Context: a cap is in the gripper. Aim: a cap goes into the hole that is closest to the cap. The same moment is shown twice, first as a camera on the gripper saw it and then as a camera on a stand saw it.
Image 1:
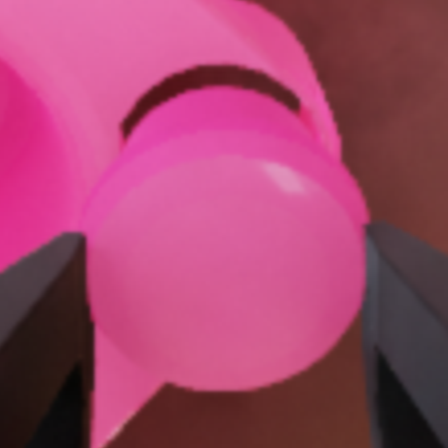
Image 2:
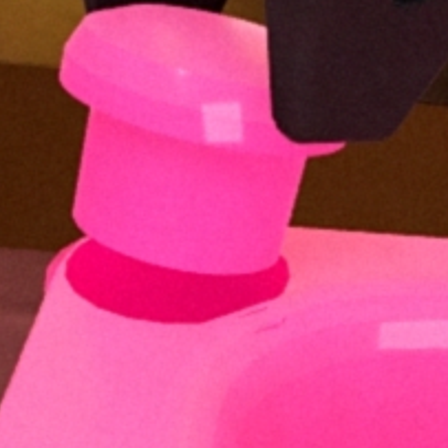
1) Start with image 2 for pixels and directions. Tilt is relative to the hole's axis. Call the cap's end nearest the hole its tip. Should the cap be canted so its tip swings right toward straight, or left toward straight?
Right
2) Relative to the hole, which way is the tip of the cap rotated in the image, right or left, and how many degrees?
Left, 10 degrees
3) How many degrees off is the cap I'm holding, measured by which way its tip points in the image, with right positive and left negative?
-10°
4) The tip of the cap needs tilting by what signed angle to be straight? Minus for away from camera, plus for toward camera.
-7°
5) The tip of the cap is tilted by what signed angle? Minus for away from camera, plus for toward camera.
+7°
